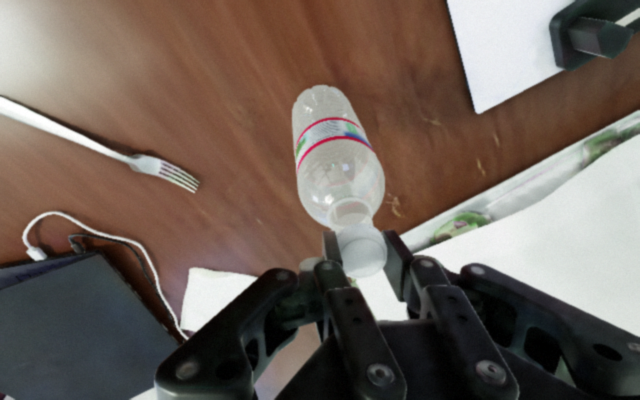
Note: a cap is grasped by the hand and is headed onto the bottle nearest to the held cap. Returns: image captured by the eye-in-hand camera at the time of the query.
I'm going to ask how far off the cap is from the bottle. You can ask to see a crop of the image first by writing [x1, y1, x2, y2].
[310, 190, 410, 290]
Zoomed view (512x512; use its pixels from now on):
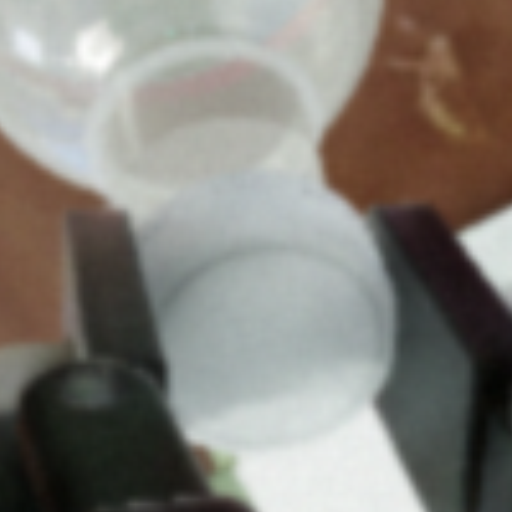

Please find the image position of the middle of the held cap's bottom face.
(247, 287)

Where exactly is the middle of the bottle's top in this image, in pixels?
(220, 197)

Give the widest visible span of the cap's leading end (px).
267

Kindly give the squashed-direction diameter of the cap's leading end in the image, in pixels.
226

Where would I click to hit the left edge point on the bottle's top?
(118, 224)

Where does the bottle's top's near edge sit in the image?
(199, 119)

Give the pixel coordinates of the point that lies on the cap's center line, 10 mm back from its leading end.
(263, 339)

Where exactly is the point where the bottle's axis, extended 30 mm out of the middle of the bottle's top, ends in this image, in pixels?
(275, 394)

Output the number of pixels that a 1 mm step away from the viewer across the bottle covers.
6.2

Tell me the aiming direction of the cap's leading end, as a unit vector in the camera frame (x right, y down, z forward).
[-0.05, -0.39, 0.92]

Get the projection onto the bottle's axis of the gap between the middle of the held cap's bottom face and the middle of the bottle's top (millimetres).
16.8

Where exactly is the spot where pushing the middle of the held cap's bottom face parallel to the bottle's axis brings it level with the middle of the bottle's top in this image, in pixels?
(218, 185)

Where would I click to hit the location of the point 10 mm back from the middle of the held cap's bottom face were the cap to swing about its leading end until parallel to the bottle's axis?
(266, 357)

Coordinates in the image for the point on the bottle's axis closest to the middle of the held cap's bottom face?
(249, 300)

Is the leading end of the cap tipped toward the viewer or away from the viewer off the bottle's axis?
away

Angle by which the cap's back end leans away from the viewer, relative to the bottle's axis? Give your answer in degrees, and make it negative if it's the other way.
-14

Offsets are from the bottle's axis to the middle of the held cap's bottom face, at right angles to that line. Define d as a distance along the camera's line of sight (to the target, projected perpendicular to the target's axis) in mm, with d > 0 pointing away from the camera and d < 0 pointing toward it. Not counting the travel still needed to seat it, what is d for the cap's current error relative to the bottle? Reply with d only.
-2.0

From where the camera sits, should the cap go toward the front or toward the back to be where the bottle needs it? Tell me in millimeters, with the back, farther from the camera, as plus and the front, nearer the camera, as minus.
+2.0 mm
